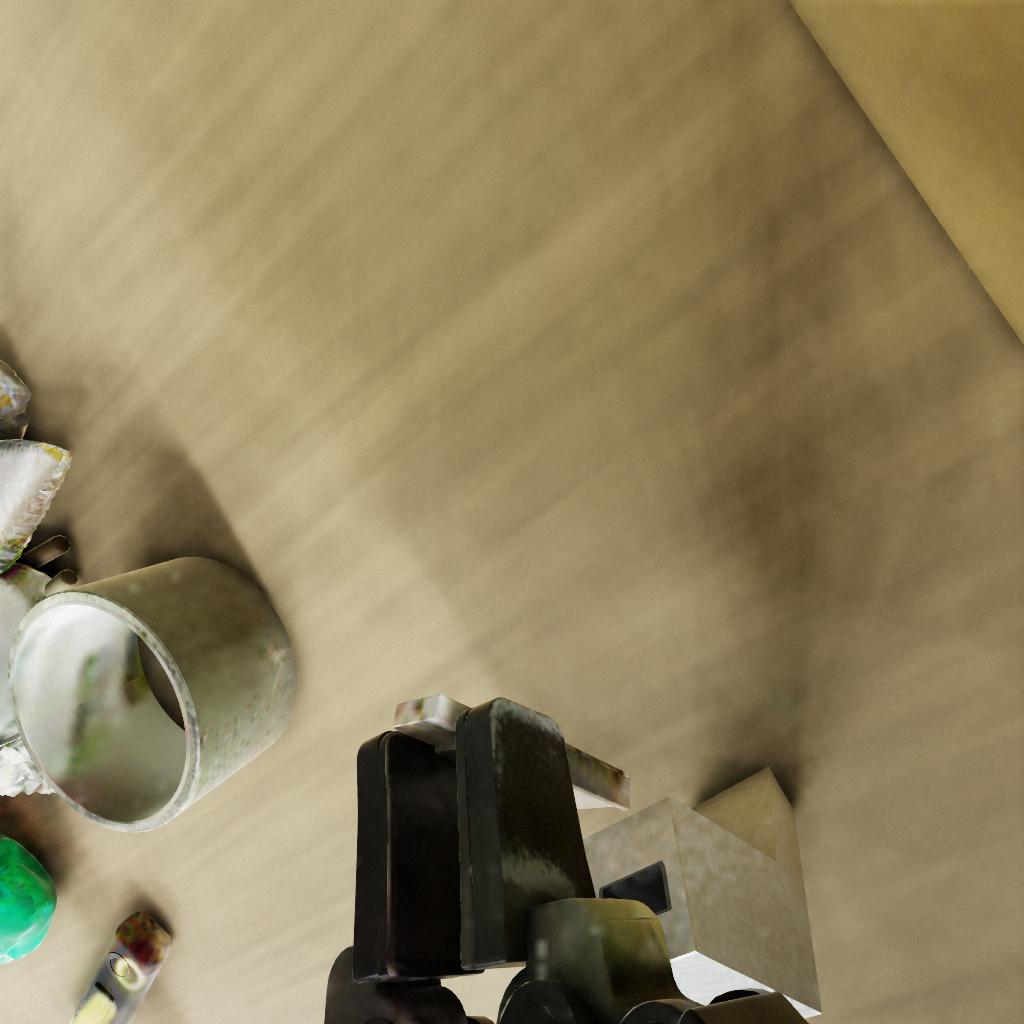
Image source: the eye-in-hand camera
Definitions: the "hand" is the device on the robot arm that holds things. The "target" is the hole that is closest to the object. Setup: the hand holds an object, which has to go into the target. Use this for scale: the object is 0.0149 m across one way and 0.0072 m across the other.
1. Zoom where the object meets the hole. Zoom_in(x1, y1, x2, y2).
zoom_in(380, 584, 820, 1024)
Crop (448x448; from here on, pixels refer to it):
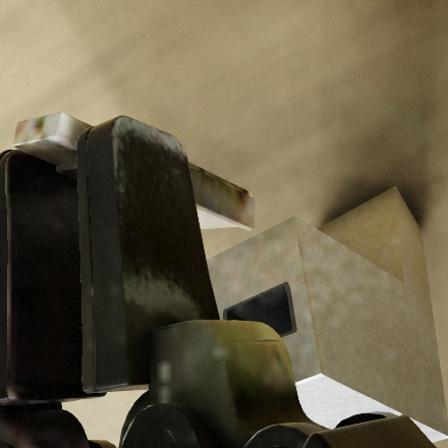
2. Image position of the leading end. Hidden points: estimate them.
(225, 214)
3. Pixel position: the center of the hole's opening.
(257, 320)
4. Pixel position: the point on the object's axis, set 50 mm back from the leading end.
(51, 136)
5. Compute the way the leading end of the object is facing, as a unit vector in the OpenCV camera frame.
[0.67, 0.50, 0.55]
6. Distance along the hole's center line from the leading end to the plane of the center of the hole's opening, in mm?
11 mm
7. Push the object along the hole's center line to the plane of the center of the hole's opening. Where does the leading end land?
(260, 234)
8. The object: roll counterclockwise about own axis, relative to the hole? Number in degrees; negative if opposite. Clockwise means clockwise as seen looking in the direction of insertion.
-16
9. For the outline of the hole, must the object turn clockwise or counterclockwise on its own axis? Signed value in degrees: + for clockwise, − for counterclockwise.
-16
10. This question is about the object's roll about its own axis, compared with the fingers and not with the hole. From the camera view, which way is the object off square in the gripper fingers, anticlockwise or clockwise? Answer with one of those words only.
clockwise
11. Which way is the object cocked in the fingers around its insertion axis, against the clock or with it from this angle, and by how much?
With the clock, 15°
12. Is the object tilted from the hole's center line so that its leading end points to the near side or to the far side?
far side
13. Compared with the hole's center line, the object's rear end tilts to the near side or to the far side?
near side
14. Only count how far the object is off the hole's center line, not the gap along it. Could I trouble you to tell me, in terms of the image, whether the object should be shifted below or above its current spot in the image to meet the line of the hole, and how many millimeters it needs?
Below, 15 mm
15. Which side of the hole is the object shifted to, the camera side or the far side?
The far side, 8 mm.
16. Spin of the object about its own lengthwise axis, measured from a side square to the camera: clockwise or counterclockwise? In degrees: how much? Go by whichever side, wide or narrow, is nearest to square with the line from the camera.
counterclockwise, 22 degrees
